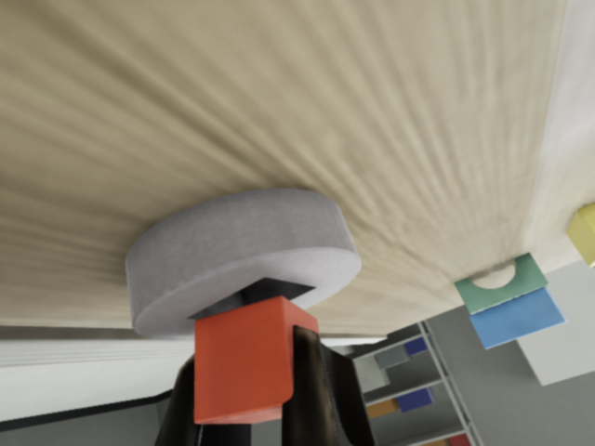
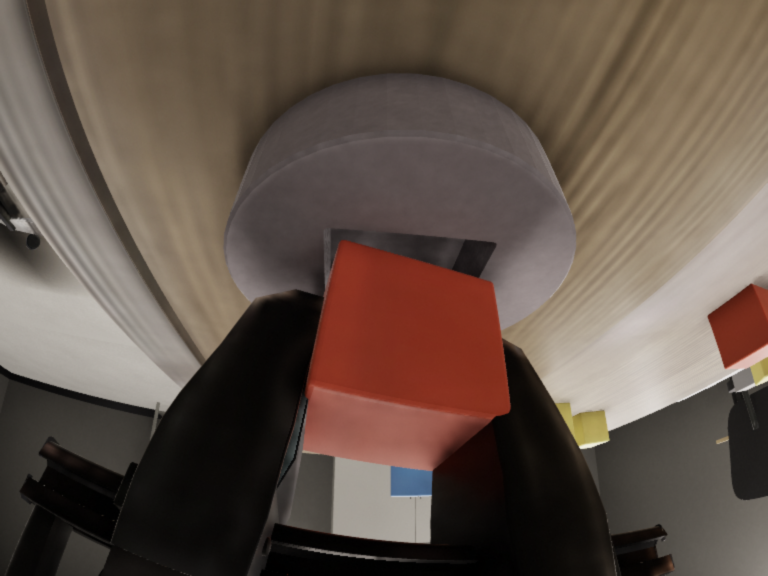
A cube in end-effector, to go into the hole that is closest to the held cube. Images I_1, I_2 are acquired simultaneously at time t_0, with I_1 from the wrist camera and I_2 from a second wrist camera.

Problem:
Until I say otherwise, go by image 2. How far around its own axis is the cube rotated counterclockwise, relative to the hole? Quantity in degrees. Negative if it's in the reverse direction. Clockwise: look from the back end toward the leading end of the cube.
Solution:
-10

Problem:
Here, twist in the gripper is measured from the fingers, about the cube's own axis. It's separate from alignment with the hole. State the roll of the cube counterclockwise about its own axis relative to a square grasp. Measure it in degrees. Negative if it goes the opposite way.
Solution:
-6

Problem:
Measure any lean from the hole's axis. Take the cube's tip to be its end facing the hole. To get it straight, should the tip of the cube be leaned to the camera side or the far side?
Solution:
Lean it 10° to the camera side.

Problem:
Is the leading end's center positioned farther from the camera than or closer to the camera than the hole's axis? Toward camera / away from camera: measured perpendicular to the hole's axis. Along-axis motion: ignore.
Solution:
Farther

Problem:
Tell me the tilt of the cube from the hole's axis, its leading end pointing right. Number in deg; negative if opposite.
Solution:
3

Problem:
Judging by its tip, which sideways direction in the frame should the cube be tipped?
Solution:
Left
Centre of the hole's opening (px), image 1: [255, 302]
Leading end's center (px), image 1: [259, 318]
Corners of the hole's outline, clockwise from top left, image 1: [184, 318], [264, 277], [317, 287], [247, 320]
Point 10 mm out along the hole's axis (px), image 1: [262, 332]
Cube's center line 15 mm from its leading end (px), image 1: [263, 367]
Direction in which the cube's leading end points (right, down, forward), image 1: [-0.13, -0.84, 0.52]
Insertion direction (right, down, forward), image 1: [-0.29, -0.86, 0.42]
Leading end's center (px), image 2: [395, 308]
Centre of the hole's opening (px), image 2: [400, 282]
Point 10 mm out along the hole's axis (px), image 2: [401, 326]
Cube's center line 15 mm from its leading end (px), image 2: [391, 372]
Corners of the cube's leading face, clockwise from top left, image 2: [340, 236], [494, 280], [434, 358], [313, 330]
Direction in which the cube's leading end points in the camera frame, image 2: [0.07, -0.73, 0.68]
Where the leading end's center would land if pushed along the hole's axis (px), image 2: [395, 286]
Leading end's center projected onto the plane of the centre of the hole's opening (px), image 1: [255, 303]
